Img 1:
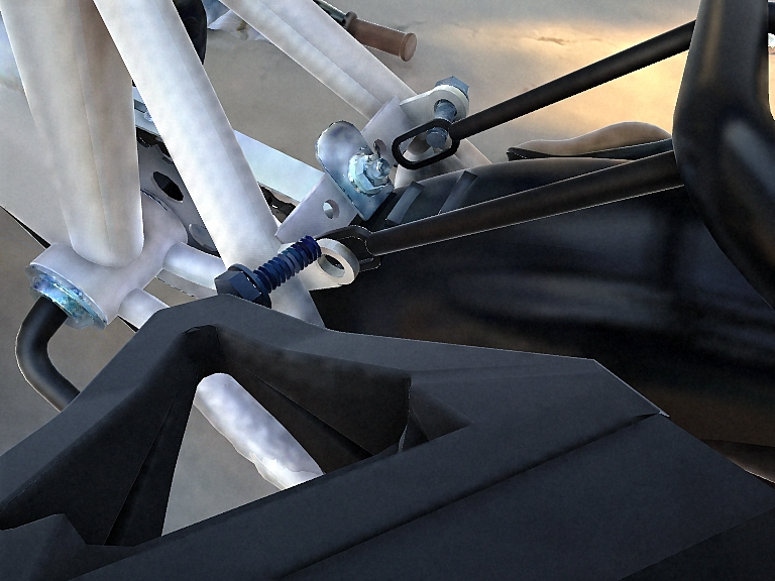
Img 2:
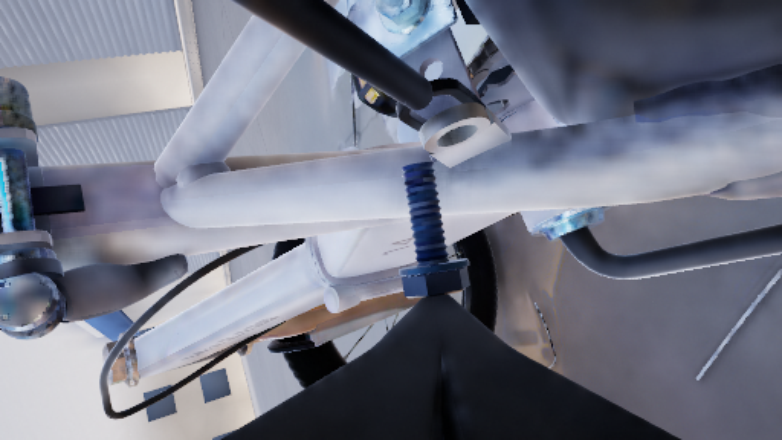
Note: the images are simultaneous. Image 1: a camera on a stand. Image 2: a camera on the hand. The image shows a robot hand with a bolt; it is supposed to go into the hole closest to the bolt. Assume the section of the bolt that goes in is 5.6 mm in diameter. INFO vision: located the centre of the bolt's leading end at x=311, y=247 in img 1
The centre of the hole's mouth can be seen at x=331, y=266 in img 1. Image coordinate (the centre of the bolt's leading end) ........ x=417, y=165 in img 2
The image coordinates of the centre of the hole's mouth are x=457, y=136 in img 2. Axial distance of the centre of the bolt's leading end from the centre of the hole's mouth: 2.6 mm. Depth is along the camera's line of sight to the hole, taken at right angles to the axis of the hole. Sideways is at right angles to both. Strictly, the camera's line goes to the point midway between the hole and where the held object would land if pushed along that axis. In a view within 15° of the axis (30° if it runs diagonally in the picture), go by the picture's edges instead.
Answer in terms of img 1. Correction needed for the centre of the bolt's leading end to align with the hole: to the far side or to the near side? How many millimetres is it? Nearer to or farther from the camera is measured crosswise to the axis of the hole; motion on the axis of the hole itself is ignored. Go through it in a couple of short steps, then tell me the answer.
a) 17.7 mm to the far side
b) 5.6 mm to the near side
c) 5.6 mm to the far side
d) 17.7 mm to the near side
Img 1: leading end at x=311, y=247, hole at x=331, y=266
Img 2: leading end at x=417, y=165, hole at x=457, y=136
Let g be the gap along the axis, d the offset away from img 1's camera, and s the offset to the right in img 1
s ≈ -5.9 mm
In img 1 it looks -0.9 mm out along the axis: 0.84 g + 0.54 d + 0.02 s = -0.9
In img 2 it looks -8.1 mm across the axis (right is positive): 0.61 d + 0.79 s = -8.1
Solving: g = 2.7 mm, d = -5.6 mm
=> c

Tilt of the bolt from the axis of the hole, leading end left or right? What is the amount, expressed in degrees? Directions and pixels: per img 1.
14 degrees right
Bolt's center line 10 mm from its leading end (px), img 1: x=277, y=270
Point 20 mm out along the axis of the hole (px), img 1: x=283, y=331
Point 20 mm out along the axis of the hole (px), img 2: x=498, y=244
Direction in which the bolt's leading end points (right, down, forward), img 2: [-0.15, -0.99, 0.06]
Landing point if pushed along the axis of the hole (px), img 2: x=412, y=152
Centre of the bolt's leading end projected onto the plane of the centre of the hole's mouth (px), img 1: x=318, y=239
